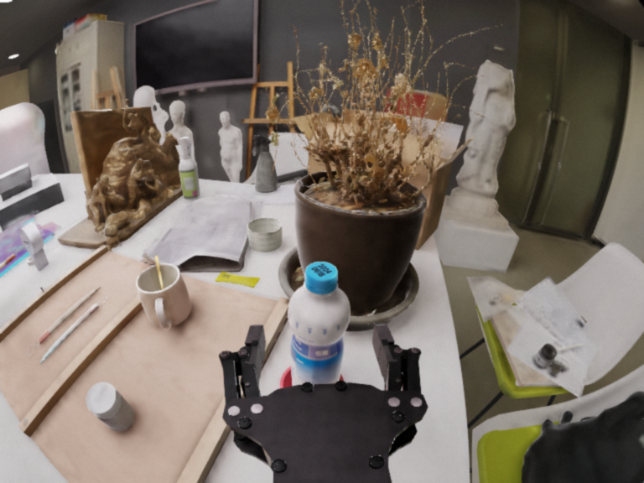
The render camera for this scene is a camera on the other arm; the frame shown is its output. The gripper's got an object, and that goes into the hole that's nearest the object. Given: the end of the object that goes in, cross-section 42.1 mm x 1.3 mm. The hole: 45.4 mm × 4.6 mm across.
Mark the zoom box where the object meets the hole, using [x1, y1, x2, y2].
[0, 210, 100, 310]
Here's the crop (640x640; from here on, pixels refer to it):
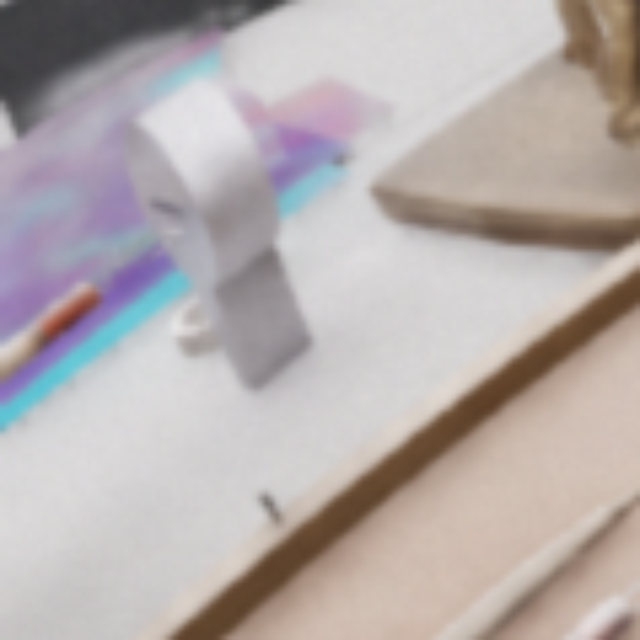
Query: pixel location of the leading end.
x=171, y=231
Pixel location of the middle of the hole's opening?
x=167, y=208
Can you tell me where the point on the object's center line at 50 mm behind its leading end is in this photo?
x=91, y=295
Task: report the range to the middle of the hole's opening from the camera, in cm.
90.5 cm
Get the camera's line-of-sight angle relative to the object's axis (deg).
73 degrees
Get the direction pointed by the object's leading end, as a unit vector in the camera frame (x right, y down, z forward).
[0.14, -0.51, 0.85]
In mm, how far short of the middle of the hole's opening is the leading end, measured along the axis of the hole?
Unclear at this size: roughly 0 to 16 mm. A closer look would settle it.
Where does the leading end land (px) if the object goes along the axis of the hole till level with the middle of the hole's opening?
x=175, y=228
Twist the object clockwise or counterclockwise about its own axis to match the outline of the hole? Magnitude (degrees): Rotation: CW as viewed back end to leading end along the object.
Clockwise, 6 degrees
